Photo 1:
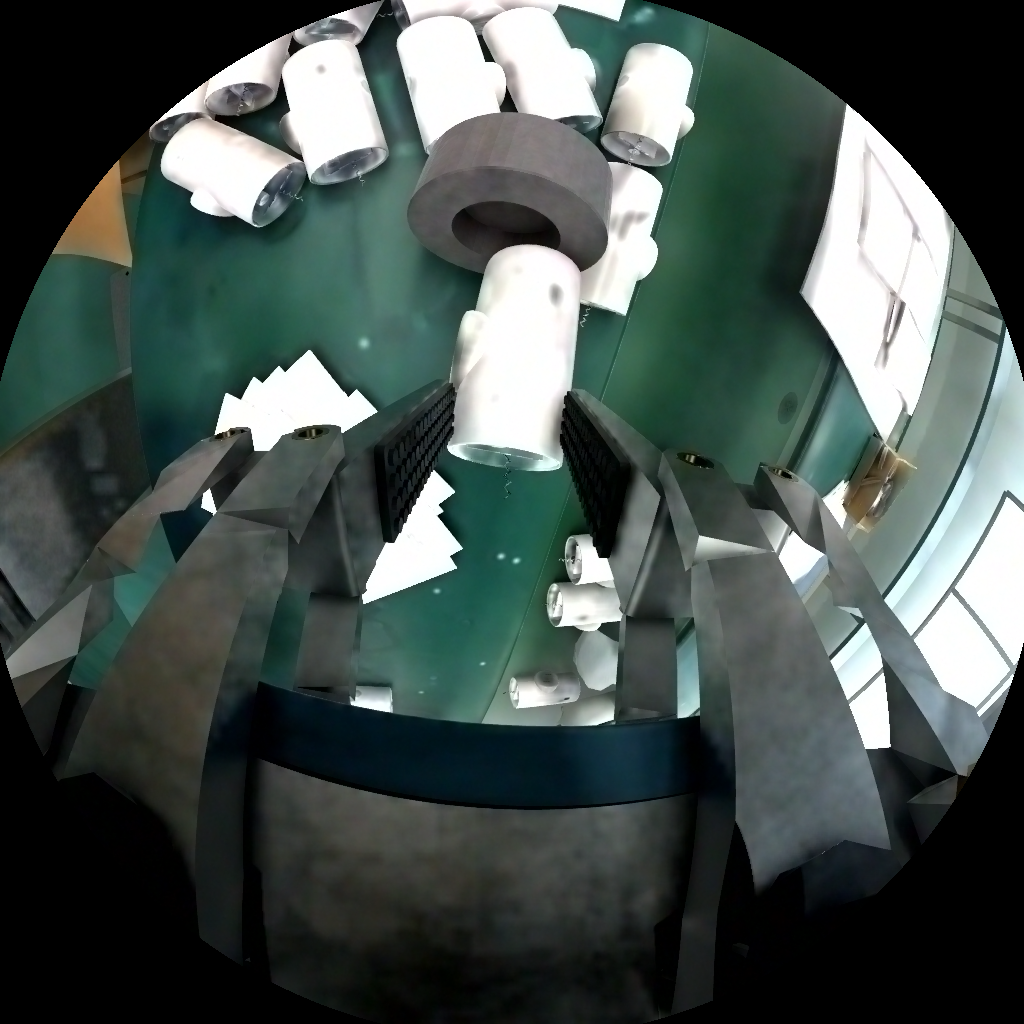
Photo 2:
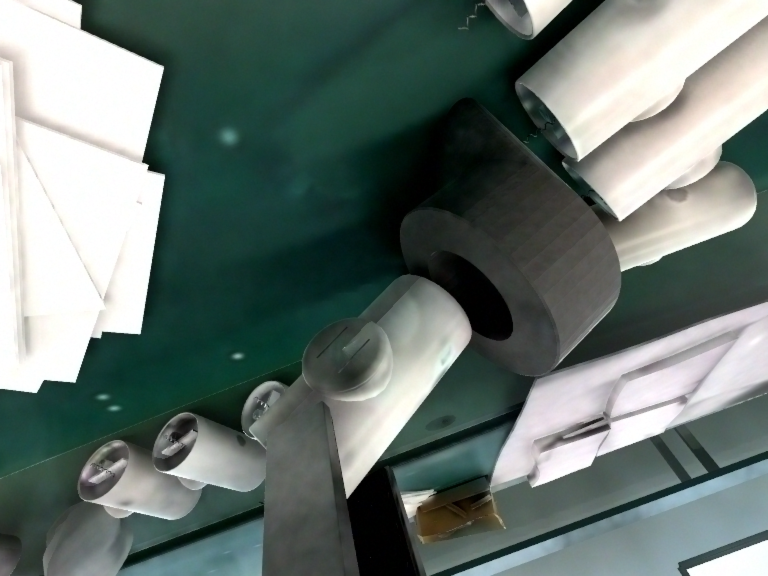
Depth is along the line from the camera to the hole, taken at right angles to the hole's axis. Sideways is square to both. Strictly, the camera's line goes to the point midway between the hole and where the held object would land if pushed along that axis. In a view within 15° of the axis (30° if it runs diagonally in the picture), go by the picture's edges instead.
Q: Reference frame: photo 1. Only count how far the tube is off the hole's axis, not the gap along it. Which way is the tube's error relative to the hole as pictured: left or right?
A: Right
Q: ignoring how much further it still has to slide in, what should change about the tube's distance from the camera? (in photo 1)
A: make it closer
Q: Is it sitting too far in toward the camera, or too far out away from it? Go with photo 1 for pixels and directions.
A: Too far out away from it
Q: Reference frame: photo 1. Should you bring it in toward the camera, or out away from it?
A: In toward the camera
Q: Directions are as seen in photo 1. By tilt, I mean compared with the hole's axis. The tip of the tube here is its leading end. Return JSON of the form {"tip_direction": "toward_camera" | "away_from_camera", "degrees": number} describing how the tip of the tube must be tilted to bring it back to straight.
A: {"tip_direction": "toward_camera", "degrees": 10}
